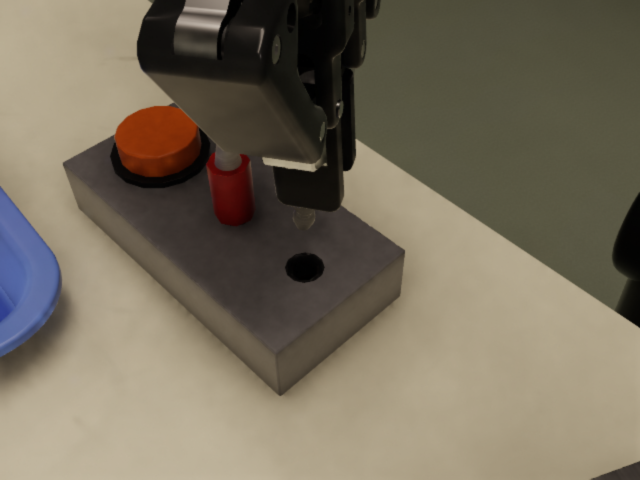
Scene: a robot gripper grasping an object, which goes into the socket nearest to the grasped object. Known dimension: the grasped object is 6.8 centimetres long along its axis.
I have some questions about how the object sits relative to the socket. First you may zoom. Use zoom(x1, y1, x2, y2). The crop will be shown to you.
zoom(240, 190, 370, 320)
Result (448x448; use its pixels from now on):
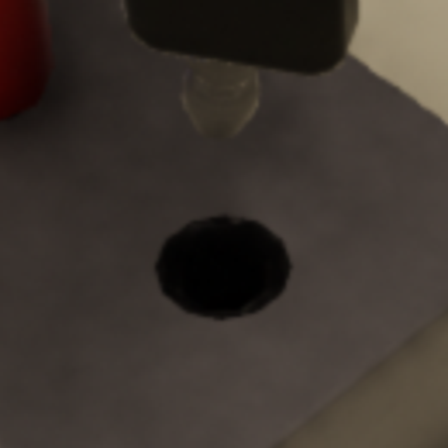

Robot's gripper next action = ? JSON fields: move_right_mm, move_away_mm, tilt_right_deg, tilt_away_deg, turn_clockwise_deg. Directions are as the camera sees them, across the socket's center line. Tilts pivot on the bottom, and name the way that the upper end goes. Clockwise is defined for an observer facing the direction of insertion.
{"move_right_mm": -0.1, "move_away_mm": 0.1, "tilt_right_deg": -5, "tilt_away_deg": 2, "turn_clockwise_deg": 0}

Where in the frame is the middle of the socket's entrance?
(223, 266)

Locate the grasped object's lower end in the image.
(217, 123)

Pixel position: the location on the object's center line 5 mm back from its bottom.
(220, 92)

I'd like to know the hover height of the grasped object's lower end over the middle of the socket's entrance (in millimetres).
23.7

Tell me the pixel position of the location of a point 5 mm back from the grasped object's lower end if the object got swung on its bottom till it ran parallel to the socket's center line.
(216, 90)

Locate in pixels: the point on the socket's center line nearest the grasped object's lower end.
(217, 123)

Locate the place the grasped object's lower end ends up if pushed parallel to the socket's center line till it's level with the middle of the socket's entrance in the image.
(223, 267)

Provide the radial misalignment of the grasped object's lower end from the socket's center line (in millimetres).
0.1
